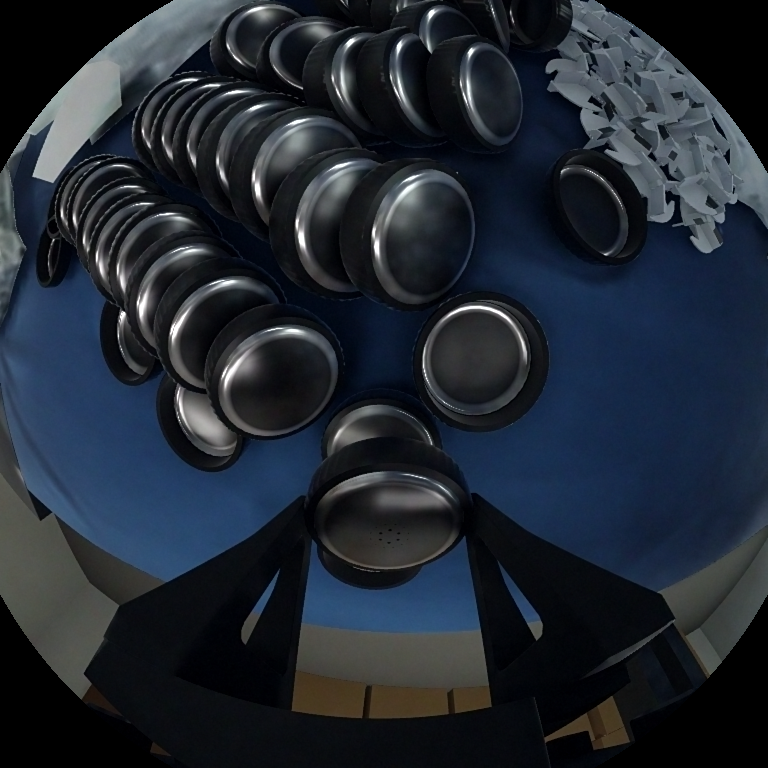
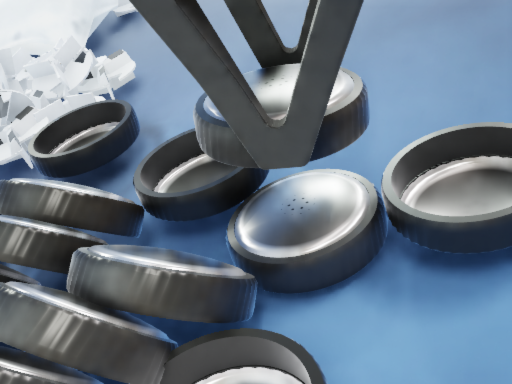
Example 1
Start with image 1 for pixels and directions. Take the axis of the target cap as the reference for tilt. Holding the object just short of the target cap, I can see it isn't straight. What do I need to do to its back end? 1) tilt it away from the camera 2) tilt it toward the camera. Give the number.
2
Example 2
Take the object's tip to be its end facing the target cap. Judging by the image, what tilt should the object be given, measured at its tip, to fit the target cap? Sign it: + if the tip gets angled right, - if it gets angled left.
5°
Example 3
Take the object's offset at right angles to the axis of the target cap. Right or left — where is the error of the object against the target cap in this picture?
Right
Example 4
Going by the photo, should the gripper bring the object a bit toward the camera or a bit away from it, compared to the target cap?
A bit toward the camera, 2 mm.
